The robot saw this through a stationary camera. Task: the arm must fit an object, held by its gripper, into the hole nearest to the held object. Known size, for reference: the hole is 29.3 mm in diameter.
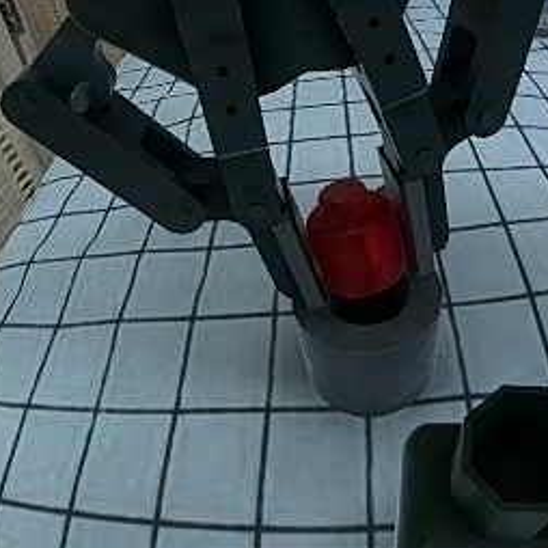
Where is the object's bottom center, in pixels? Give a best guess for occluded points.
x=364, y=268
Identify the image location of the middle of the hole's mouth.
x=366, y=290
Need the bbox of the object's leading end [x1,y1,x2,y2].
[323, 242, 407, 298]
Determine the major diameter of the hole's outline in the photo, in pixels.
87
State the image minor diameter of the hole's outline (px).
65
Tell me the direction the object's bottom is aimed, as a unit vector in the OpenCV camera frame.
[0.31, 0.72, 0.62]
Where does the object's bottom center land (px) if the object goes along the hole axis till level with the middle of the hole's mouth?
x=365, y=284
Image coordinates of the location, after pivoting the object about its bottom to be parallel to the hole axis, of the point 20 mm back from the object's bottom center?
x=360, y=222
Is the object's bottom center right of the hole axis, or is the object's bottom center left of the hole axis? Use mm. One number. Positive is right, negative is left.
-0.2
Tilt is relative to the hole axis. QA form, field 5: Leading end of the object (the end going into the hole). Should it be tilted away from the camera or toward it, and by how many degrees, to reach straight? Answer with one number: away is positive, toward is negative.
8°
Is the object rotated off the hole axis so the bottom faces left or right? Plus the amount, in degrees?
10° right
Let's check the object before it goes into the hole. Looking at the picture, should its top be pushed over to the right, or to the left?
Right
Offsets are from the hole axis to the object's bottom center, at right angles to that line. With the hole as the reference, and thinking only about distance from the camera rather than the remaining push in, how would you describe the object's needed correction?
Closer to the camera
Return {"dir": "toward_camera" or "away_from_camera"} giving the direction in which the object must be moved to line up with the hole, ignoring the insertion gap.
{"dir": "toward_camera"}
